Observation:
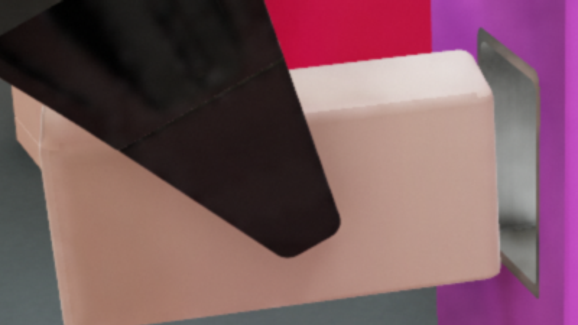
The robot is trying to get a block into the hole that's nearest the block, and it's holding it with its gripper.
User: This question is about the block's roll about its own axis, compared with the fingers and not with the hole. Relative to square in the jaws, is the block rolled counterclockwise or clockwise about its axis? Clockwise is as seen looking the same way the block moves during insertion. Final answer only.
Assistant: Clockwise

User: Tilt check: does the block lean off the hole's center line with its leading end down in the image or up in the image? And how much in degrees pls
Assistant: Down, 1 deg

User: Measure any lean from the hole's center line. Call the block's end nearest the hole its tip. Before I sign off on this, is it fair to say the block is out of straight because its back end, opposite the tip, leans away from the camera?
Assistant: Yes

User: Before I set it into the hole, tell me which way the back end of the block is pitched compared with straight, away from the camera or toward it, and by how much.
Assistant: Away from the camera by 9°

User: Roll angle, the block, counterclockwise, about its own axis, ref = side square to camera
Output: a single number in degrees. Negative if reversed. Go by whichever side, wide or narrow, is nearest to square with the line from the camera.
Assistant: -23

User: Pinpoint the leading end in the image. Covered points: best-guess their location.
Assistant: [488, 161]

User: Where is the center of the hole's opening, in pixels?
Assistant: [508, 161]

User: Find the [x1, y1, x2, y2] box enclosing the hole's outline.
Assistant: [480, 35, 536, 289]

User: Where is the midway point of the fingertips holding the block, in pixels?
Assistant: [296, 210]

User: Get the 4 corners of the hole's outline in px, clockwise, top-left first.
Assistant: [480, 35], [536, 84], [536, 289], [482, 231]

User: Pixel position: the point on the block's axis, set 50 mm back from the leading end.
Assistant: [186, 198]

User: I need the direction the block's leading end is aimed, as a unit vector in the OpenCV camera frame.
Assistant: [0.98, -0.13, 0.17]

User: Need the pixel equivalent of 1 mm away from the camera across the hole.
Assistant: 2.0

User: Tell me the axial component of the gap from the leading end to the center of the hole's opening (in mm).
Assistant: 3.3 mm

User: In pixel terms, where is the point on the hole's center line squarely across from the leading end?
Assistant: [489, 163]

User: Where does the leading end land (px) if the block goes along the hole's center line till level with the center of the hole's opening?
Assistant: [507, 158]
